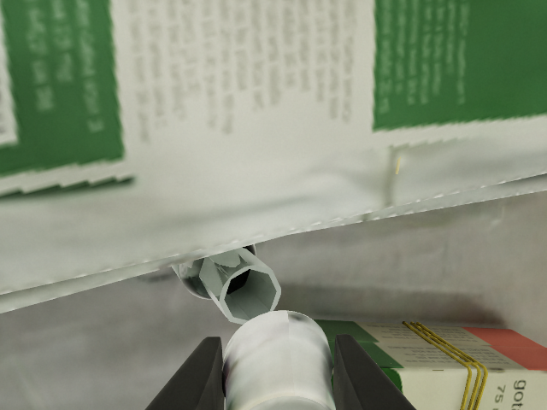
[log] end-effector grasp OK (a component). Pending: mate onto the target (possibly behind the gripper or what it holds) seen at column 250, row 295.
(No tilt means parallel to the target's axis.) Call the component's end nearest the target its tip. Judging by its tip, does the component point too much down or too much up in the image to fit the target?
up
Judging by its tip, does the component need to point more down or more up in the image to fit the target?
down
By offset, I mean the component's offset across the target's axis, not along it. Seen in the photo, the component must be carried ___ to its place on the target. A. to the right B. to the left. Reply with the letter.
A
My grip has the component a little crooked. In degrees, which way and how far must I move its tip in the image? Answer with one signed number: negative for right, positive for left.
17.2°
